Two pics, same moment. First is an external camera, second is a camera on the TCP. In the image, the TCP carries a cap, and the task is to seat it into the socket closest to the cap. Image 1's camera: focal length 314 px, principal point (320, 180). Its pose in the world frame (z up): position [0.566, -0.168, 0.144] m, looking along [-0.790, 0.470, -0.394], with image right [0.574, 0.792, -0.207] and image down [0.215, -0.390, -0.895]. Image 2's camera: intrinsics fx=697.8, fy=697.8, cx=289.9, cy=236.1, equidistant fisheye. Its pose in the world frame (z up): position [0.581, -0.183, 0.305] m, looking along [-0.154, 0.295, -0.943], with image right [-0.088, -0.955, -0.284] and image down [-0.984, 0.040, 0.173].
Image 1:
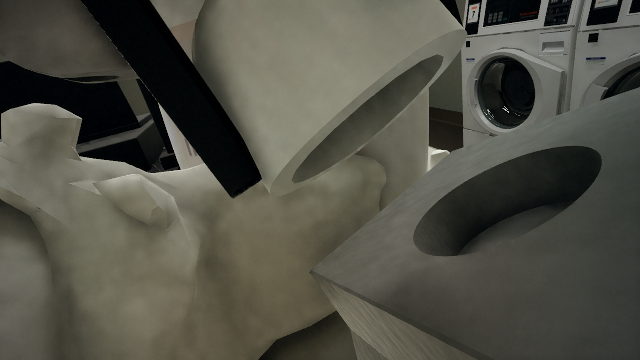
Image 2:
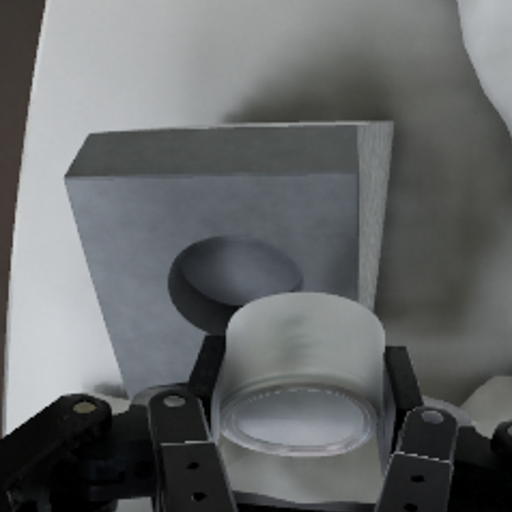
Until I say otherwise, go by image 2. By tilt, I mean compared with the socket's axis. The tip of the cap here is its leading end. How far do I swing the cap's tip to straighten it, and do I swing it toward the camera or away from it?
9.4°, away from the camera
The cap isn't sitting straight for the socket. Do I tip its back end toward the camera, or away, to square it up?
Toward
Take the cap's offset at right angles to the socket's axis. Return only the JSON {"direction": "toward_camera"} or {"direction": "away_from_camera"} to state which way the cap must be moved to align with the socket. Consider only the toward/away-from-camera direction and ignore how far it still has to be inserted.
{"direction": "away_from_camera"}
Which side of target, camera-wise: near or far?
Near.
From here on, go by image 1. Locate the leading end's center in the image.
(365, 129)
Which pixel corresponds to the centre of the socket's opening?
(490, 198)
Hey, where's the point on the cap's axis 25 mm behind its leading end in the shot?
(287, 33)
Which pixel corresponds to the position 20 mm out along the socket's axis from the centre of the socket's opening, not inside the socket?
(445, 133)
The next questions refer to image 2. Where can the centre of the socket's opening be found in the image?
(236, 291)
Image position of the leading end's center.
(305, 339)
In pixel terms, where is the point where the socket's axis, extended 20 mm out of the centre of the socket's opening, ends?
(229, 334)
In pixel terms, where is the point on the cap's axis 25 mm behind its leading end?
(302, 418)
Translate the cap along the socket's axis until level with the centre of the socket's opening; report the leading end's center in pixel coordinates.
(309, 266)
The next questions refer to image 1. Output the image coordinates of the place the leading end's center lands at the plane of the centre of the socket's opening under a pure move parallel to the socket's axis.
(459, 265)
